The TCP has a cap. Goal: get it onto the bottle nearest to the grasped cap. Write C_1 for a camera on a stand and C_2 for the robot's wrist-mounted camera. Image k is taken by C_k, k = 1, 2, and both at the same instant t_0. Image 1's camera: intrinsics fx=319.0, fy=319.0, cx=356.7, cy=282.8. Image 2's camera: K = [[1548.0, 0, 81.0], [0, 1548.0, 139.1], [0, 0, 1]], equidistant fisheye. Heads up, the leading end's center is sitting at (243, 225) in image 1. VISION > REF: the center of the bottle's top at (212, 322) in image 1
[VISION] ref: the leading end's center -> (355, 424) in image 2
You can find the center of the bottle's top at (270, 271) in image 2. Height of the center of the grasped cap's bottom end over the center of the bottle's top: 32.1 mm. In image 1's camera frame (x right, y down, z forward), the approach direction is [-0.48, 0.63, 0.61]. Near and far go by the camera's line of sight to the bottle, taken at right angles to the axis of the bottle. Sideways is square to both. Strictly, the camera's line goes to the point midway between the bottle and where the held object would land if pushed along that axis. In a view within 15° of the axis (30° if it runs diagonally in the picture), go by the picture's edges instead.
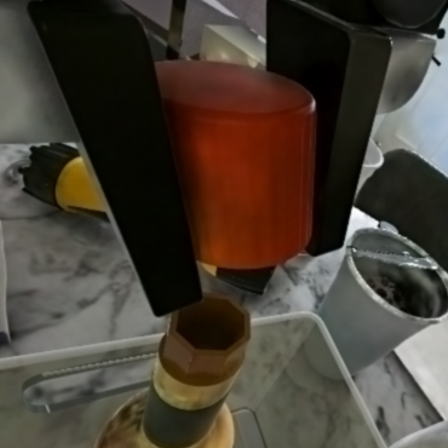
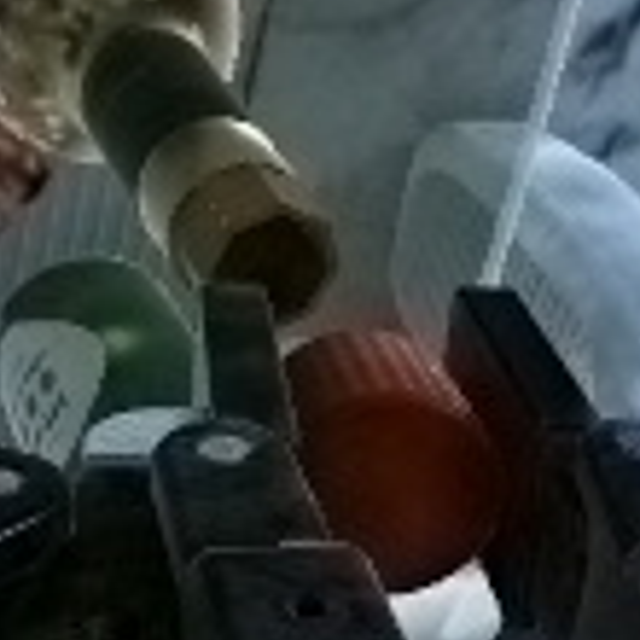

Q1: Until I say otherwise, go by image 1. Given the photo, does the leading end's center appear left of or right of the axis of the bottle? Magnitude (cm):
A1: left, 0.06 cm

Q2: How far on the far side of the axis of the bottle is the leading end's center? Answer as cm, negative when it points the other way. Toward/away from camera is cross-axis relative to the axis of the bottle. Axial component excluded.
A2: -0.15

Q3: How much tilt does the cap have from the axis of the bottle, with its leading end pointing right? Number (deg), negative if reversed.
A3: +17

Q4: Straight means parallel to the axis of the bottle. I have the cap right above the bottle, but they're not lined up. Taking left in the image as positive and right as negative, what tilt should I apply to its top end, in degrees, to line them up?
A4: -17°
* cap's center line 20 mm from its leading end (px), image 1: (236, 98)
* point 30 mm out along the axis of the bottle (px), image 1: (245, 230)
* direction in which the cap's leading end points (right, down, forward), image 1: [-0.20, 0.70, 0.68]
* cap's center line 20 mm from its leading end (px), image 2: (390, 511)
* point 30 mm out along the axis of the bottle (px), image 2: (360, 406)
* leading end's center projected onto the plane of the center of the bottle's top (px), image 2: (259, 278)
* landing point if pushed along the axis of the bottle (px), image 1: (208, 327)

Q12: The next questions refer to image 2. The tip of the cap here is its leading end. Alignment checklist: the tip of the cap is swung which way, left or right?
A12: right

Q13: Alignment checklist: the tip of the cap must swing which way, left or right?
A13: left
